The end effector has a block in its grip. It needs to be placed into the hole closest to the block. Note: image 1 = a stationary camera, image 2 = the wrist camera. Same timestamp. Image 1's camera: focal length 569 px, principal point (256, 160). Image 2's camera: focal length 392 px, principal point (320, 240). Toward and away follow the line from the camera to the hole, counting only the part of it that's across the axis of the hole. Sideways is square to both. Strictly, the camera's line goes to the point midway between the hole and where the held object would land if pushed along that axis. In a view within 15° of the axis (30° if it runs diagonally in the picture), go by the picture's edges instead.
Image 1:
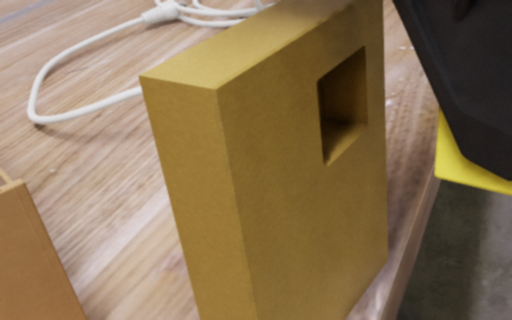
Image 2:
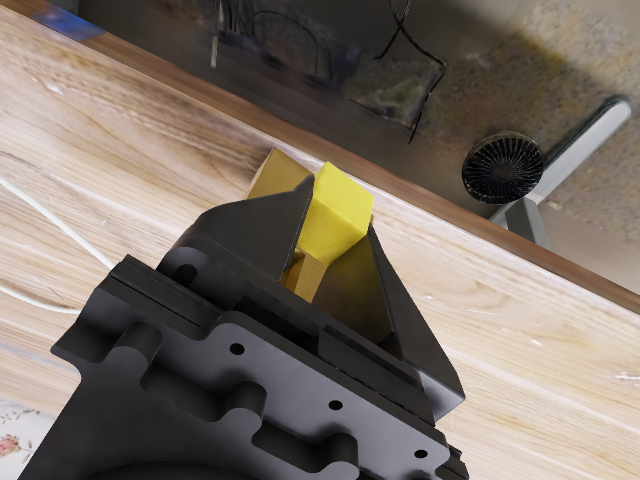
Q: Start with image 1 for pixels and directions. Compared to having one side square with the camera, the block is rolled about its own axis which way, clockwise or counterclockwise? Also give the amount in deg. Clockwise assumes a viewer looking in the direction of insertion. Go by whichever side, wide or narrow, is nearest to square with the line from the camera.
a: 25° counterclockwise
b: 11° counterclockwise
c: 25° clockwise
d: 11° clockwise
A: a
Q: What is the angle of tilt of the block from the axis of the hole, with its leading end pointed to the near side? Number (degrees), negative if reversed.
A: 0
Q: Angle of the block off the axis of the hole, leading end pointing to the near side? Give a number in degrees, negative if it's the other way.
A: 0
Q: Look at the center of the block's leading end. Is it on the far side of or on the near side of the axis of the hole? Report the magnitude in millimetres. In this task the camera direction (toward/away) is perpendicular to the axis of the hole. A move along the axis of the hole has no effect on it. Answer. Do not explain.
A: 2.2 mm to the near side
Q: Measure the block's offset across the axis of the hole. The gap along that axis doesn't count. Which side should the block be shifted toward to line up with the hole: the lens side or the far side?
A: the far side
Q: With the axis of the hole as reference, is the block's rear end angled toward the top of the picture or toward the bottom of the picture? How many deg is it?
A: 1° down
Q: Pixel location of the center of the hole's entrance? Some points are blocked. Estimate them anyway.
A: (344, 106)
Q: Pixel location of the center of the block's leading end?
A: (454, 112)
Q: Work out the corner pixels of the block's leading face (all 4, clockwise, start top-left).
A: (438, 82), (475, 48), (467, 136), (432, 178)
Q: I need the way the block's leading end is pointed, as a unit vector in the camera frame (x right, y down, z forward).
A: [-0.80, -0.22, 0.56]
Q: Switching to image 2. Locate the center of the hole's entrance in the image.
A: (276, 260)
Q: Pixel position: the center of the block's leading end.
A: (310, 231)
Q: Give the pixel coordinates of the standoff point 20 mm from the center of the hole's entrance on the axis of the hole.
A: (299, 237)
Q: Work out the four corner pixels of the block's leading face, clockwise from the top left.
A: (294, 197), (339, 229), (328, 268), (277, 233)
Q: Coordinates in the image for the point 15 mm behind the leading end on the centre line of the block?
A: (332, 209)
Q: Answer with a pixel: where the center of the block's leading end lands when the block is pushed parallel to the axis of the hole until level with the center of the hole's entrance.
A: (275, 266)
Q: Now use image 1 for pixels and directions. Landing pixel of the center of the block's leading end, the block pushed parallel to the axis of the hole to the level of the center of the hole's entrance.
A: (343, 94)
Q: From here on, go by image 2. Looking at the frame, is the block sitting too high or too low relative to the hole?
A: Too low
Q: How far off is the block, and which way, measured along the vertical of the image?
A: 1.6 mm toward the bottom
